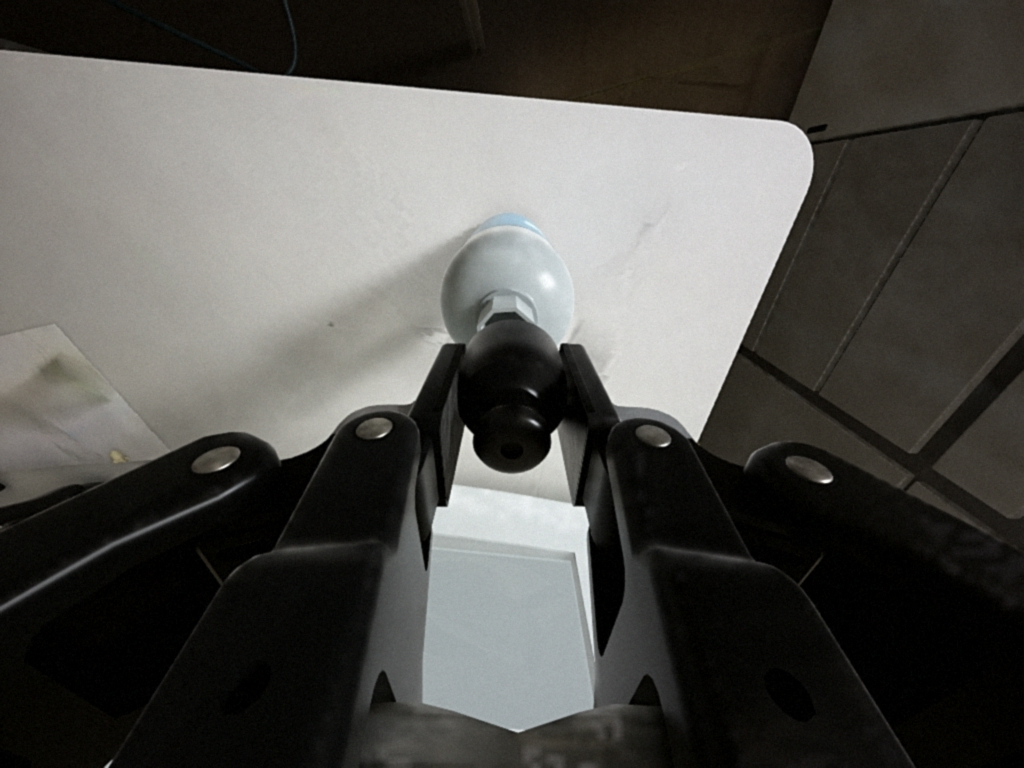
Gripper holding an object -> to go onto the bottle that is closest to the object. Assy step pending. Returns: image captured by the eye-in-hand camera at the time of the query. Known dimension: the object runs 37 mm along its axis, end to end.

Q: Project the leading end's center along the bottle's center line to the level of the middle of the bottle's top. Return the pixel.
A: x=511, y=328

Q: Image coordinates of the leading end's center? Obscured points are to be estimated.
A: x=512, y=363

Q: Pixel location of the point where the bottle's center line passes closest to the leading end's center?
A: x=505, y=373

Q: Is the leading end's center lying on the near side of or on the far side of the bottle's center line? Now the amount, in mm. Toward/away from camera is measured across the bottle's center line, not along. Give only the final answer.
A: Near side, 3.1 mm

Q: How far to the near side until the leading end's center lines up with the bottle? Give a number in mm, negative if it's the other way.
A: -3.1

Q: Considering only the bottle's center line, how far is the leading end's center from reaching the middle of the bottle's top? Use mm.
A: 28.8 mm

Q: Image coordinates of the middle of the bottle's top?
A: x=506, y=335

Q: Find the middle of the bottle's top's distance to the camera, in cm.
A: 12.1 cm

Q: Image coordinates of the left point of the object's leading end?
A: x=464, y=363

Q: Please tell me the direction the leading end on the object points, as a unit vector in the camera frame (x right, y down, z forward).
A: [0.00, -0.51, 0.86]
